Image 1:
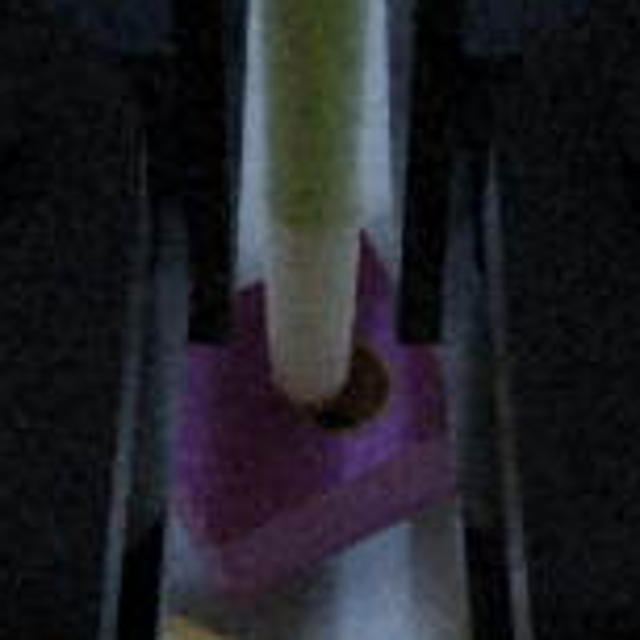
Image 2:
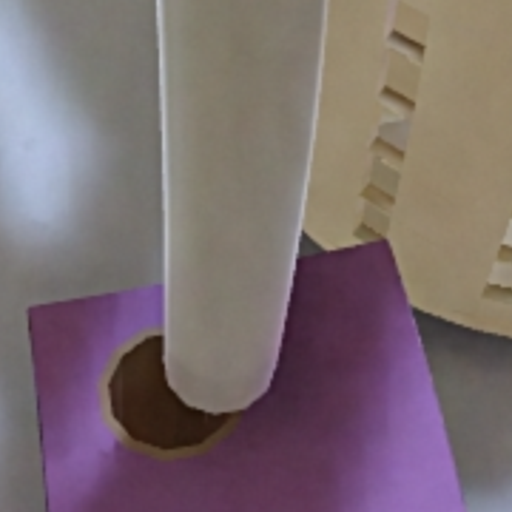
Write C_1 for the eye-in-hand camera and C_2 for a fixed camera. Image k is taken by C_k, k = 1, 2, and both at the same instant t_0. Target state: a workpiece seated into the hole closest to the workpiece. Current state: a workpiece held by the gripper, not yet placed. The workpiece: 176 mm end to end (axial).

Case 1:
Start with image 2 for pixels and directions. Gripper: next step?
Shift the workpiece 3 mm left and 1 mm away from the camera. Then guide it straight in.
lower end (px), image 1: (309, 371)
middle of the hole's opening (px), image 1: (342, 385)
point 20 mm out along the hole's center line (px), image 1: (345, 333)
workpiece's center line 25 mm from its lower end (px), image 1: (310, 309)
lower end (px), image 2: (218, 374)
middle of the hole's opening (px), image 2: (173, 389)
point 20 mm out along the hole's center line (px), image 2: (176, 224)
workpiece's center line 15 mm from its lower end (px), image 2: (231, 239)
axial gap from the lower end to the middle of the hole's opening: 5 mm
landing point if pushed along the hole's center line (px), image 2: (215, 405)
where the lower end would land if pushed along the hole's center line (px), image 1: (309, 382)

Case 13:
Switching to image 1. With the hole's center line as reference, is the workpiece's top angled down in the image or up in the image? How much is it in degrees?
2° down

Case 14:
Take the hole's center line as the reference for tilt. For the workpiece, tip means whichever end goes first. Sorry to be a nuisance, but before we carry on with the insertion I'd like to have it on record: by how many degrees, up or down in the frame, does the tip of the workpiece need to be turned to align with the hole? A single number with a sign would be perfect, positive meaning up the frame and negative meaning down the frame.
-2°
